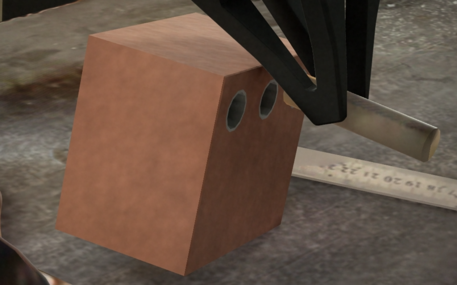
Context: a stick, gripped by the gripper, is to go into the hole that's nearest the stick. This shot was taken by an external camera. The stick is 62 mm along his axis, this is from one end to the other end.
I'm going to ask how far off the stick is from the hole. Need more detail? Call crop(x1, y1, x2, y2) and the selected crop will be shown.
crop(180, 0, 410, 230)
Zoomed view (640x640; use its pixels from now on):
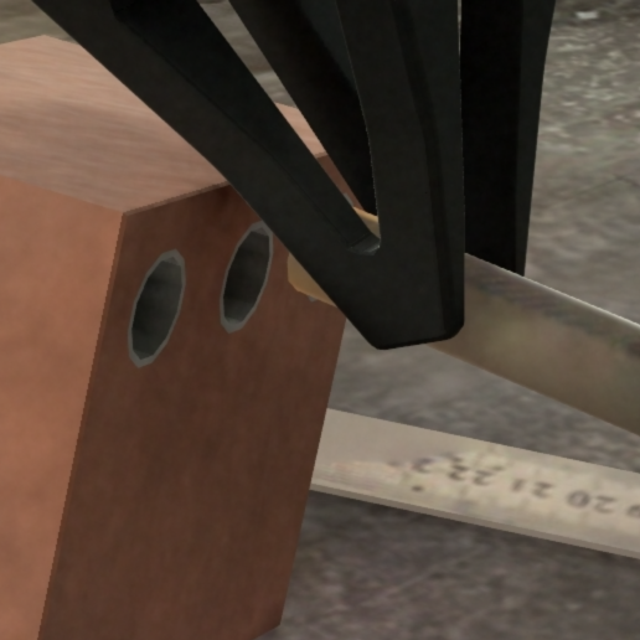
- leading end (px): [315, 244]
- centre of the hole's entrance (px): [246, 276]
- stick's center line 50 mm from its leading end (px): [621, 371]
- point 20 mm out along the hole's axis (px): [374, 315]
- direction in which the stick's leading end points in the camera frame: [-0.81, -0.36, 0.47]
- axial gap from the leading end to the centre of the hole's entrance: 9.8 mm
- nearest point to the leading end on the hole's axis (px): [308, 295]
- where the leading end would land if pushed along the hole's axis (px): [252, 225]
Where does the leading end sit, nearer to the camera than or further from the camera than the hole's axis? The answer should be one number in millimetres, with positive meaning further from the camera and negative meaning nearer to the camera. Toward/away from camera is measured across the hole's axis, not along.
-3.7
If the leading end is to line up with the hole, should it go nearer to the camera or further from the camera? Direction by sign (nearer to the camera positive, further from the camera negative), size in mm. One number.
-3.7
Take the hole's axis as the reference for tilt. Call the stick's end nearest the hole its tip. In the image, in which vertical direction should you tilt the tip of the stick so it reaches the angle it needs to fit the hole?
Down
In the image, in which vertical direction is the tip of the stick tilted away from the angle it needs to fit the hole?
Up
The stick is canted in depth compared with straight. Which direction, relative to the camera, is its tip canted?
Away from the camera
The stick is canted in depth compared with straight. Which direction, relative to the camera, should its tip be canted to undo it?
Toward the camera
